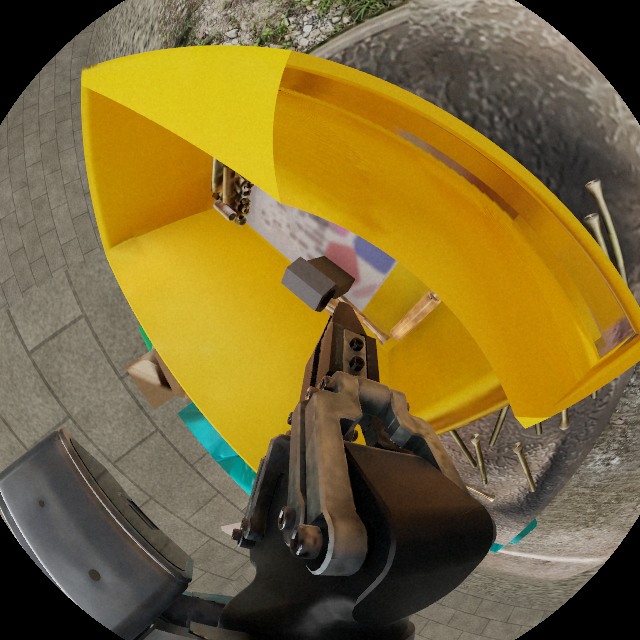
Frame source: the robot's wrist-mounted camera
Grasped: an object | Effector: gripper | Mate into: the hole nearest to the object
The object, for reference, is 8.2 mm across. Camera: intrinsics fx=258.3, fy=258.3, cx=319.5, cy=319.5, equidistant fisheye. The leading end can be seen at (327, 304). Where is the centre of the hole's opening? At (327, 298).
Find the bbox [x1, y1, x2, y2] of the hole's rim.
[320, 289, 335, 307]

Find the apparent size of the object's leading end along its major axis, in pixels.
15 px

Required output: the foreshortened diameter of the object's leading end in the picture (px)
1 px

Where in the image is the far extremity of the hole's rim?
(330, 300)

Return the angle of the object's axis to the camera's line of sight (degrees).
87°

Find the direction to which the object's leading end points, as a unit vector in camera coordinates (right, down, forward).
[-0.85, -0.53, 0.05]

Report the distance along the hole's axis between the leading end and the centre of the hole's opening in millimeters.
1 mm

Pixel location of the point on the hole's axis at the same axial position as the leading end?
(329, 299)

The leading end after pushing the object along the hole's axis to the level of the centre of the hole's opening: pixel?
(326, 303)

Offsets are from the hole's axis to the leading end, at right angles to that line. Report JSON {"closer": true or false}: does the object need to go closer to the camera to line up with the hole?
{"closer": true}

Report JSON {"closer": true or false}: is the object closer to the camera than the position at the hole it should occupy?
{"closer": false}

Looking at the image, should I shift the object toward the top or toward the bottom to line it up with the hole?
Shift it toward the top of the image.

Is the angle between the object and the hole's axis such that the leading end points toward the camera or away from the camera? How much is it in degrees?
Toward, 12°

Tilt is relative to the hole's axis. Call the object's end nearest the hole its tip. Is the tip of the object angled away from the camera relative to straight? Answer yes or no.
no

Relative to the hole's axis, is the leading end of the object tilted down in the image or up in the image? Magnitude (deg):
Down, 8°
